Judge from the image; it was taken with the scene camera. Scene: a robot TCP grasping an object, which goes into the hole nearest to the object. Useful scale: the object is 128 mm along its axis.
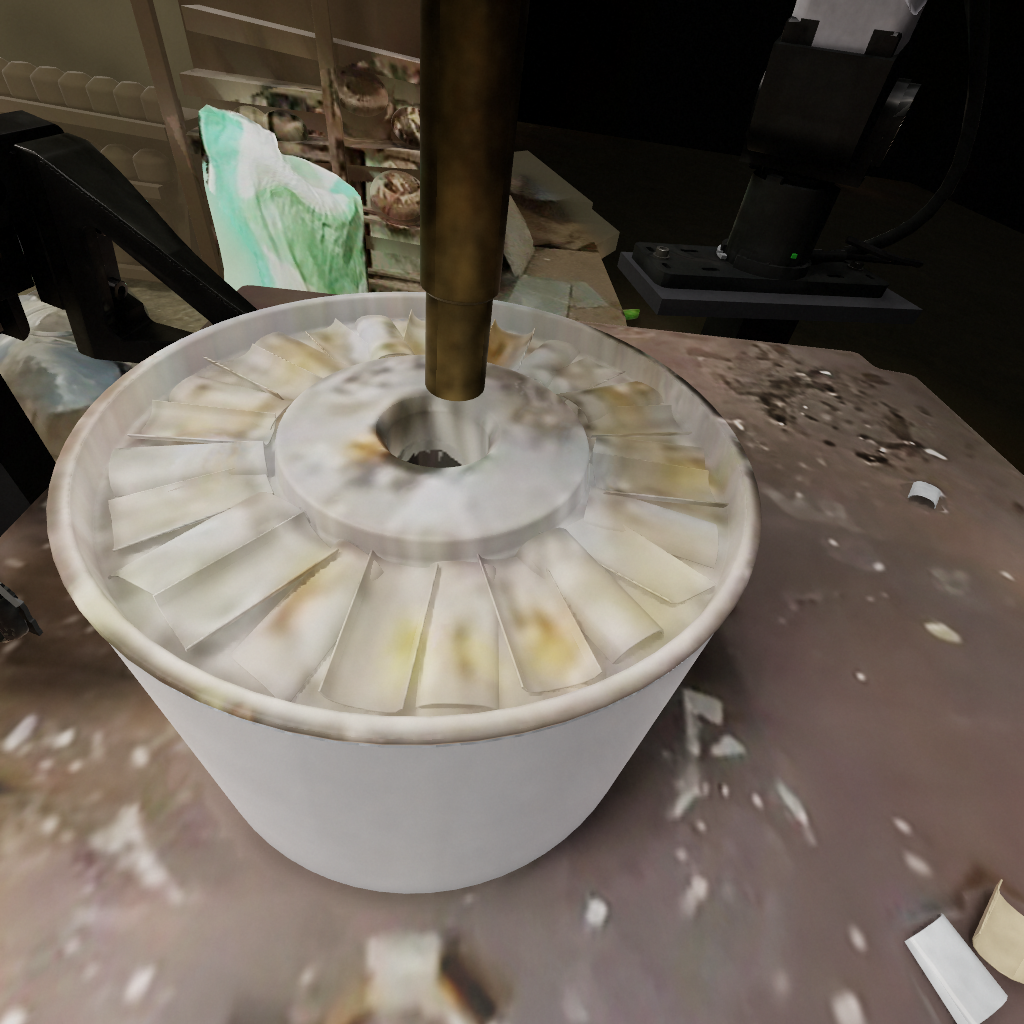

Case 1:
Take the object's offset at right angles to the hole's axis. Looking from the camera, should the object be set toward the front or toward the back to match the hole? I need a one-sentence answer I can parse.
It should be set toward the front.
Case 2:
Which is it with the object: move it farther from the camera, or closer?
Move it closer to the camera, 11.7 mm.
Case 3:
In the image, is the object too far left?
No
